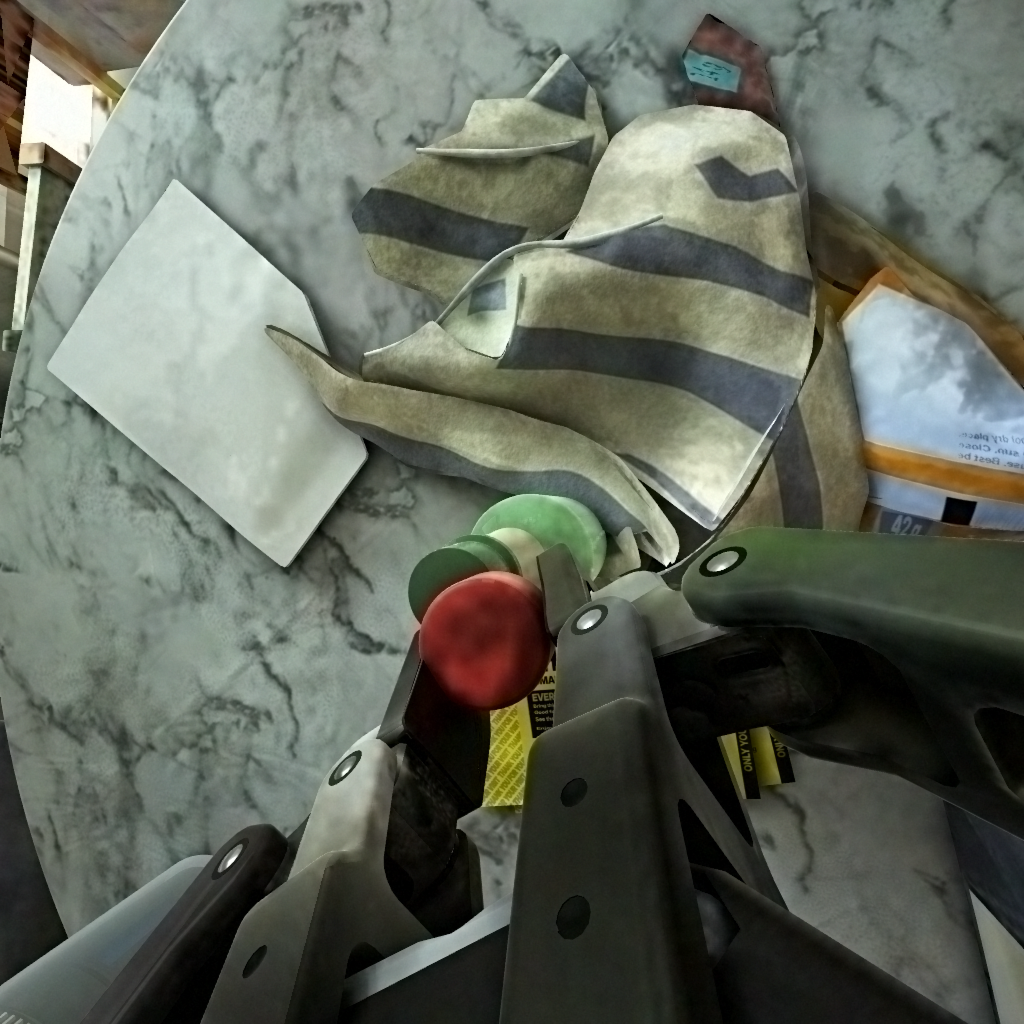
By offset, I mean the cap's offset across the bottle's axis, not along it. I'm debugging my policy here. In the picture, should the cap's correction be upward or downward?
Upward

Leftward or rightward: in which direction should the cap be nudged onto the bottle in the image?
Leftward
